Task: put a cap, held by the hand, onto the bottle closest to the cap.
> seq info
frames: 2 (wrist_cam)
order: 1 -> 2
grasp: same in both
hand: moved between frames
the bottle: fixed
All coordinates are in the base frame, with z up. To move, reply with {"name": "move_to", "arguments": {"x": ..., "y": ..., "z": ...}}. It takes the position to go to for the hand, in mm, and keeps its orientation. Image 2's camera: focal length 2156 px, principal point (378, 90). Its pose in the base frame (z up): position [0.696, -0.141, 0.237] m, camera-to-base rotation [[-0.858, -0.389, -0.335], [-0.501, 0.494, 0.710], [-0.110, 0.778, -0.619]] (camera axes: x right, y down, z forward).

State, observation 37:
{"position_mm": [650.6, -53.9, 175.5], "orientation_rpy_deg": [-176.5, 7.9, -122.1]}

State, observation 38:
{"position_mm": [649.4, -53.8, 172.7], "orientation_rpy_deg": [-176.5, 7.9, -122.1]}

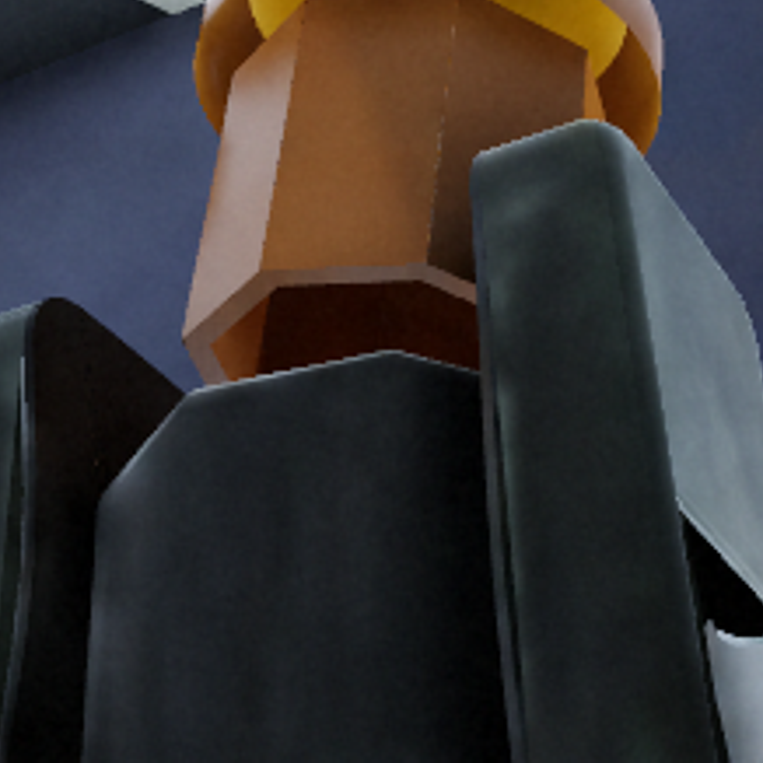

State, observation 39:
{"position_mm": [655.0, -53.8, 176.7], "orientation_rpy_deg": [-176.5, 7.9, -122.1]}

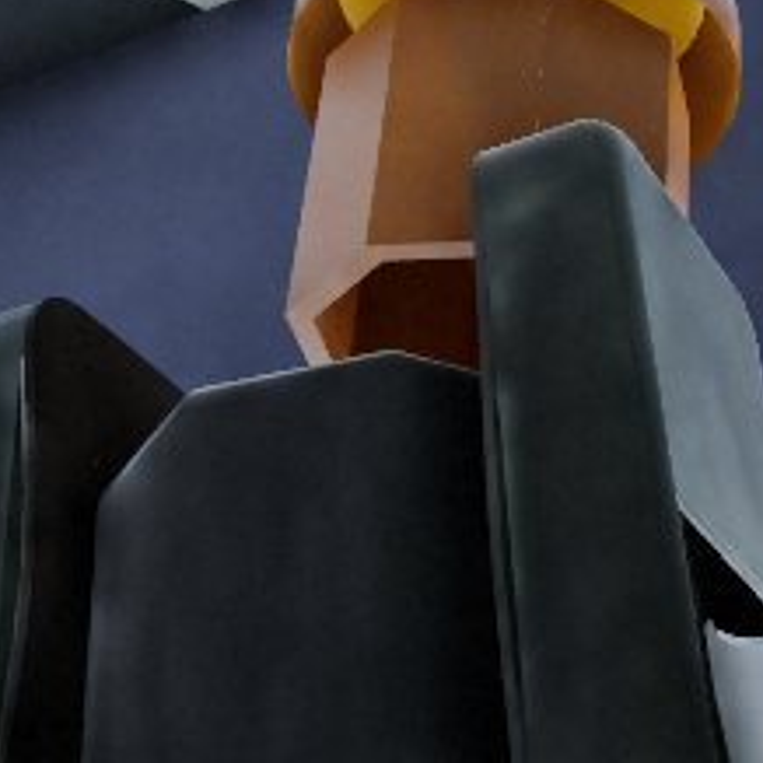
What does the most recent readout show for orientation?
[-176.5, 7.9, -122.1]
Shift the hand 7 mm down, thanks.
{"name": "move_to", "arguments": {"x": 655.0, "y": -53.8, "z": 169.7}}
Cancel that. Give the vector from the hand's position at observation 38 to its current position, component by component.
[5.6, 0.0, 4.0]
